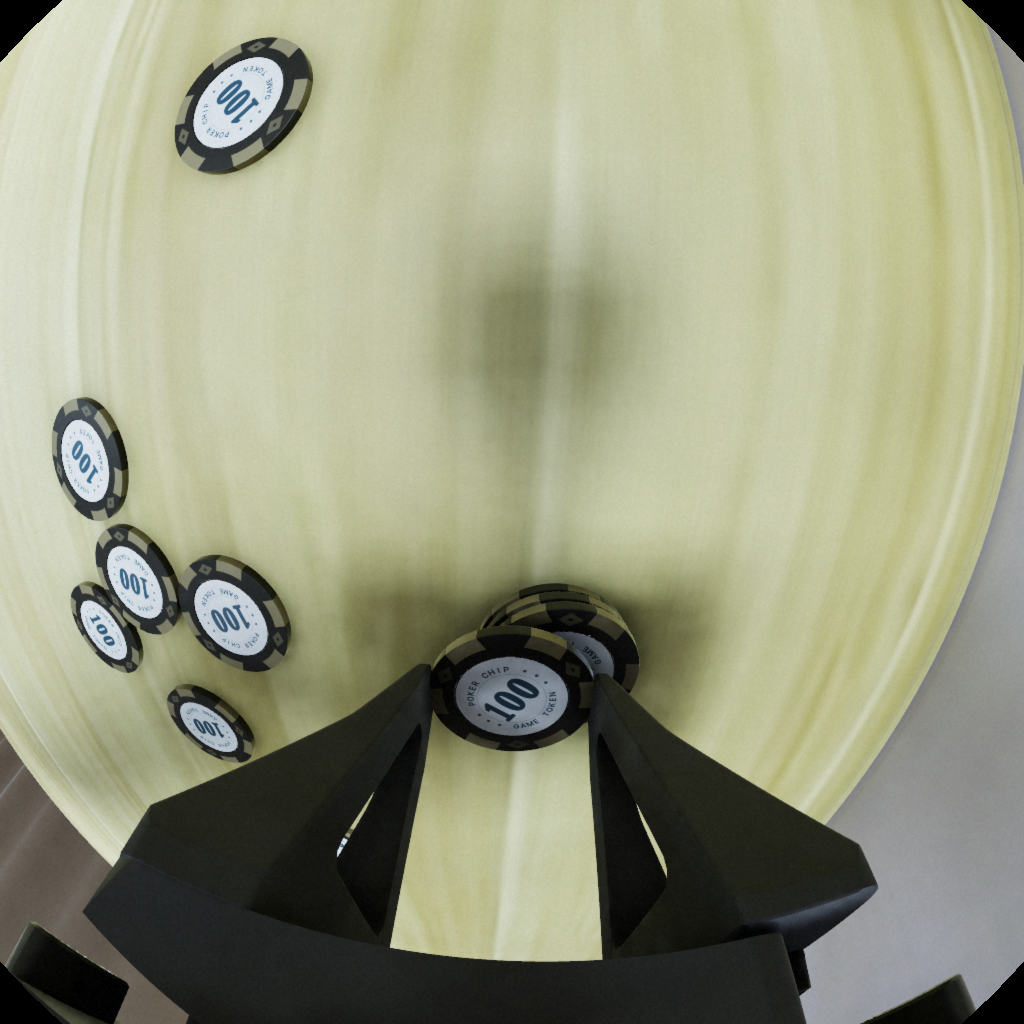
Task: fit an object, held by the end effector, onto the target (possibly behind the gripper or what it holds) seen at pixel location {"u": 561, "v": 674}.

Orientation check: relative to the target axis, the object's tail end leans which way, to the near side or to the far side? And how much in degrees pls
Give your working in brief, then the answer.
If it were straight, the object would be seen about 43° from end-on
It's seen about 44° from end-on
Its tail end leans 44 - 43 = 1° to the far side, so its leading end points to the near side
So: Far side, 1°

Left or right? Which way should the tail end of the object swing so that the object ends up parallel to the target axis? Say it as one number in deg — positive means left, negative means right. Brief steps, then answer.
Leading end at (512, 690)
10 mm back along its center line: (510, 720)
If it were straight, that would be at (510, 719)
The difference has a component of 0.0 px left
At about 4.41 px/mm, that's 0.0 / 4.41 = 0.0 mm
Its tail end leans asin(0.0 / 10) = 0° that way
So: 0

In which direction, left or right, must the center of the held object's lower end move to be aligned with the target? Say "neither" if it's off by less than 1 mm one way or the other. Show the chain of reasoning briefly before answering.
Leading end at (512, 690), target at (561, 674)
Gap along the axis ≈ 4.9 mm
Pushed straight on, it lands at (512, 677)
Its miss has a component of 48.5 px left
Scale that way ≈ 3.99 px/mm
Offset = 48.5 / 3.99 = 12.2 mm
So: Right

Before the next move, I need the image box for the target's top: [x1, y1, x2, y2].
[481, 608, 640, 727]

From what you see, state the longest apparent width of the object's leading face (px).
164 px

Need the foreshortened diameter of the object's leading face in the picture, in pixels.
117 px

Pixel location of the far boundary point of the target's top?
(559, 728)

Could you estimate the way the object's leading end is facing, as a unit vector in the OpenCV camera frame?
[0.03, -0.37, 0.93]

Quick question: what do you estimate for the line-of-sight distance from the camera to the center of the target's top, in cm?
12.0 cm

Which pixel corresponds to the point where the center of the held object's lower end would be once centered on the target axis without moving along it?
(562, 687)
